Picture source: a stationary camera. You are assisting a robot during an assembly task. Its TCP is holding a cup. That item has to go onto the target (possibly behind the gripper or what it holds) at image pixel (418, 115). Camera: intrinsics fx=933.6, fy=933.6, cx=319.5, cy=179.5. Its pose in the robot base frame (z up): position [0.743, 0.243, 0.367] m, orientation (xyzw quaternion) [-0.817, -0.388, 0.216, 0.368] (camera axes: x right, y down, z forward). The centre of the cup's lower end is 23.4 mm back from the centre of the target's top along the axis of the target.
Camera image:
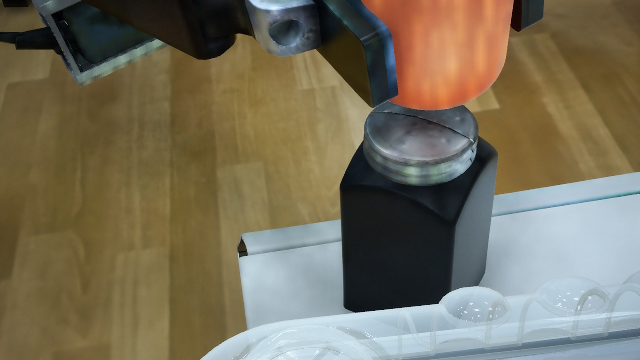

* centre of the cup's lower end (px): (424, 42)
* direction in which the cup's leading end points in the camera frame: [-0.01, 0.45, 0.89]
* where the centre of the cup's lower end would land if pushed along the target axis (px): (424, 117)

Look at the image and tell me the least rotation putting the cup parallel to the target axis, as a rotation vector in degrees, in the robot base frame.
[-11, -21, 0]

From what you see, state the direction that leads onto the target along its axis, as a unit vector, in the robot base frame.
[0.00, 0.00, -1.00]

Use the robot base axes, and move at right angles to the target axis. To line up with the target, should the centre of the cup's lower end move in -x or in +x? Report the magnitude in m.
-x, 0.0018 m

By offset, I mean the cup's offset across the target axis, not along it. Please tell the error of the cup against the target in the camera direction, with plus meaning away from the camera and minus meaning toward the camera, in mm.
-1.1 mm

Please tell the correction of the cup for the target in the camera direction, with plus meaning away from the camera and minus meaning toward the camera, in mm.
+1.1 mm

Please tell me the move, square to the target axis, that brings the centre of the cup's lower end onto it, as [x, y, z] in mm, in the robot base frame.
[-1.8, -0.4, 0.0]

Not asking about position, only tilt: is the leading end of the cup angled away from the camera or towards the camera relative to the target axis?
away

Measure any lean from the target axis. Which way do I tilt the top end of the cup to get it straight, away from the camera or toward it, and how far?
Away from the camera, 23 degrees

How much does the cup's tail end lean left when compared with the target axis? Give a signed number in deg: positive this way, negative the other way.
-6

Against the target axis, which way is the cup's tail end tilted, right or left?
right
